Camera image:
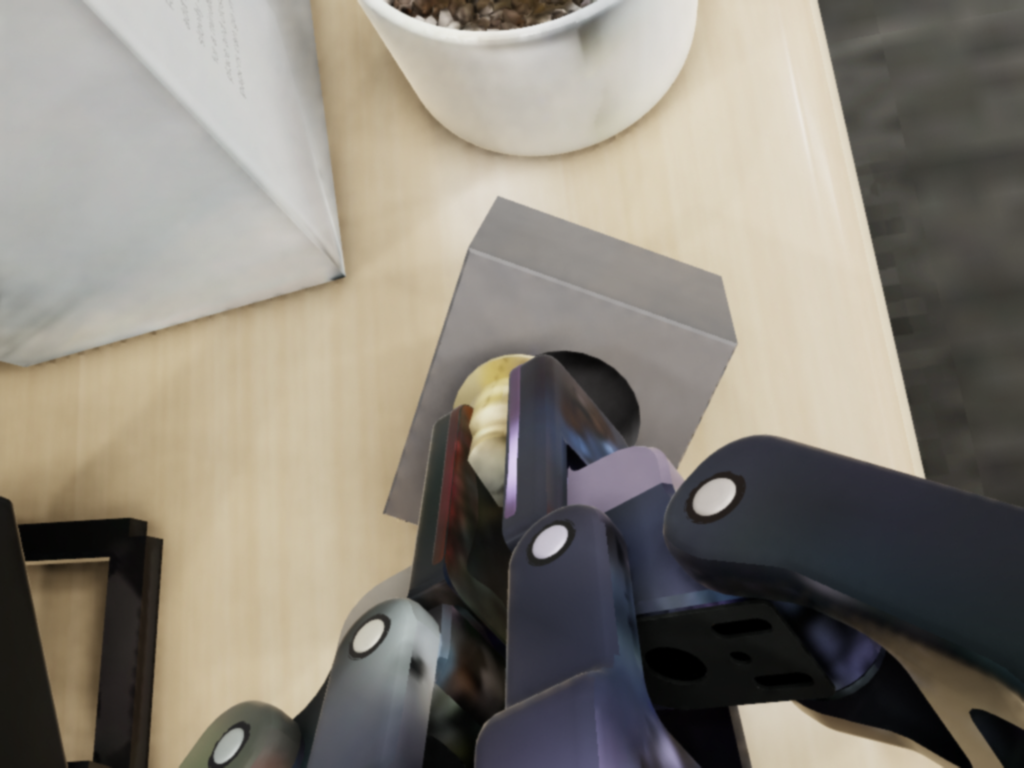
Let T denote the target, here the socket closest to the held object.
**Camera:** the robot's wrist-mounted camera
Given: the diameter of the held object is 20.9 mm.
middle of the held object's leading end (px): [520, 419]
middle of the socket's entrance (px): [565, 419]
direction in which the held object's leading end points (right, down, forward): [0.17, -0.27, 0.95]
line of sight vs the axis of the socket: 27°
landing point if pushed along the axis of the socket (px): [522, 410]
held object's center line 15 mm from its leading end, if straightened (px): [507, 467]
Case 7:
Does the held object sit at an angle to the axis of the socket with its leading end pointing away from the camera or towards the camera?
away
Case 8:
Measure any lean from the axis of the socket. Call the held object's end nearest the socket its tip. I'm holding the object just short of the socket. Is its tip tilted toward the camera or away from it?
Away from the camera.
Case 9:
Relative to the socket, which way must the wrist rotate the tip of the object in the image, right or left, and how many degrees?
Left, 4 degrees
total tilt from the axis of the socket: 9°
